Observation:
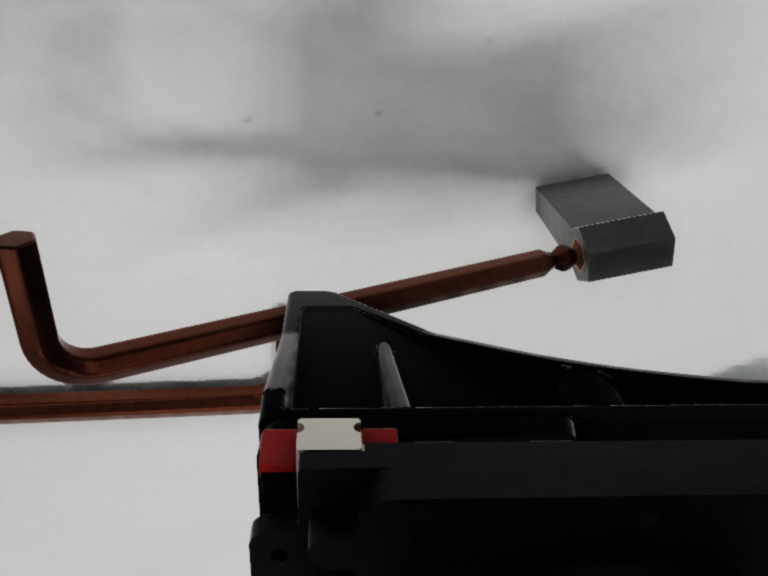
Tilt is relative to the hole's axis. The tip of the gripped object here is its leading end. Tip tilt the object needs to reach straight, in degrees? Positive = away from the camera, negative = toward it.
-22°
